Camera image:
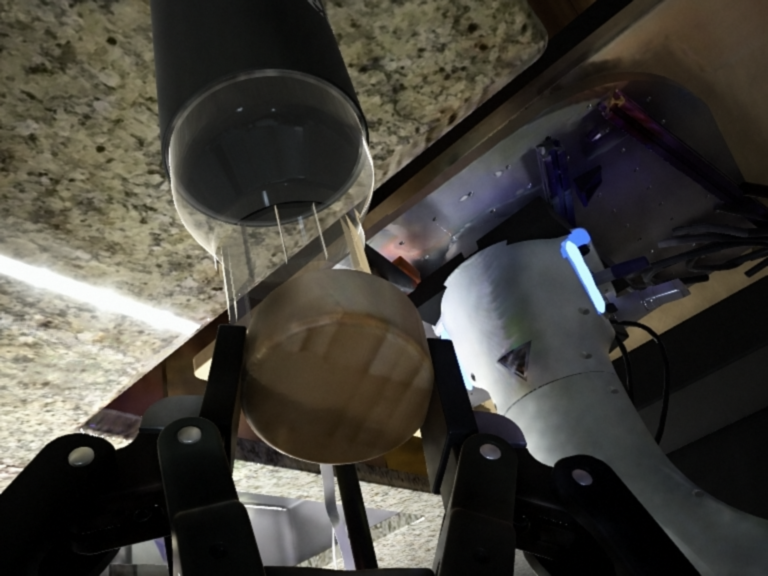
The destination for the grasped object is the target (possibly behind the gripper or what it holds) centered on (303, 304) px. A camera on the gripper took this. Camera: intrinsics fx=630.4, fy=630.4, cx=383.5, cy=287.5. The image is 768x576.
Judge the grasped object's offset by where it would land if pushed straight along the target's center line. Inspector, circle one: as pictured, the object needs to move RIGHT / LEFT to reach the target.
Left

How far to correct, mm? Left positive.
6.9 mm

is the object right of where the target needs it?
yes

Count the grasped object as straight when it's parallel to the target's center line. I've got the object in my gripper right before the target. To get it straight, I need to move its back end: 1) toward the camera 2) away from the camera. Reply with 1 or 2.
2

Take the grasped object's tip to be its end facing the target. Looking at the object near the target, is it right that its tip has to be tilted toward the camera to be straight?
Yes

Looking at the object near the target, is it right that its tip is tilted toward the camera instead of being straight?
No

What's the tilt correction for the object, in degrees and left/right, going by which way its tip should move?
8° left

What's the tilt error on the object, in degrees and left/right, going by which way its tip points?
8° right

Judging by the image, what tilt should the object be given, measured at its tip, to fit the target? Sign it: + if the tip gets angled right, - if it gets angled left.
-8°
